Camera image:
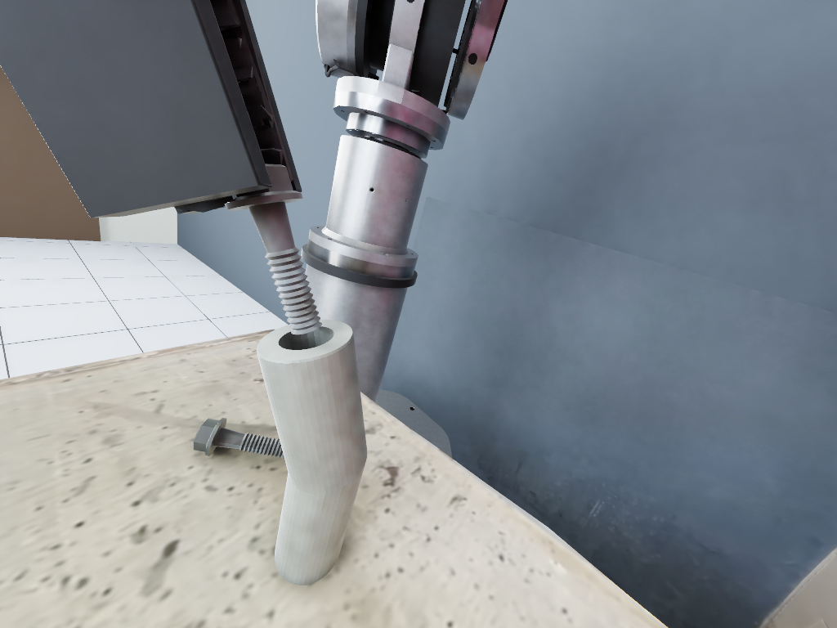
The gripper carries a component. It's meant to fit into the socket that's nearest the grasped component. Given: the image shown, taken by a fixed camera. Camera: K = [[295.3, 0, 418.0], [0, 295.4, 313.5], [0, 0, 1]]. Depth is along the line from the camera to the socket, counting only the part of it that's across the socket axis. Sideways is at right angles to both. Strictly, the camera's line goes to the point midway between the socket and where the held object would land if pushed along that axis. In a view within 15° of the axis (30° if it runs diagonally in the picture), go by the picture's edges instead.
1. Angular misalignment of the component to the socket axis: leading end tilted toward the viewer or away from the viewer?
toward
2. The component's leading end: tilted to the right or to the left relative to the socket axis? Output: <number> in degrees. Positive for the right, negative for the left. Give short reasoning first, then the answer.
Leading end at [306, 327]
30 mm back along its center line: [266, 204]
If it were straight, that would be at [284, 202]
The difference has a component of 17.9 px to the left
At about 4.99 px/mm, that's 17.9 / 4.99 = 3.6 mm
Its tail end leans asin(3.6 / 30) = 7° that way, so its leading end points to the right
Answer: 7
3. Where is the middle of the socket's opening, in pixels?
[306, 337]
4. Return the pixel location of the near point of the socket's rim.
[309, 348]
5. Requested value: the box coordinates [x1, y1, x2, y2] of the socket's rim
[278, 326, 334, 350]
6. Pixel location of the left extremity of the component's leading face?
[291, 332]
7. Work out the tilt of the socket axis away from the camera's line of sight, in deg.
66 degrees
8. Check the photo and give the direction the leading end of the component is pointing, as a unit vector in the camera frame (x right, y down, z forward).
[0.16, 0.92, 0.36]
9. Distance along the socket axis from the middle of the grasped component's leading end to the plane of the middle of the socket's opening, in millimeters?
2.5 mm
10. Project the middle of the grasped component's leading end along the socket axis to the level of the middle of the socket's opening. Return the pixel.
[308, 336]
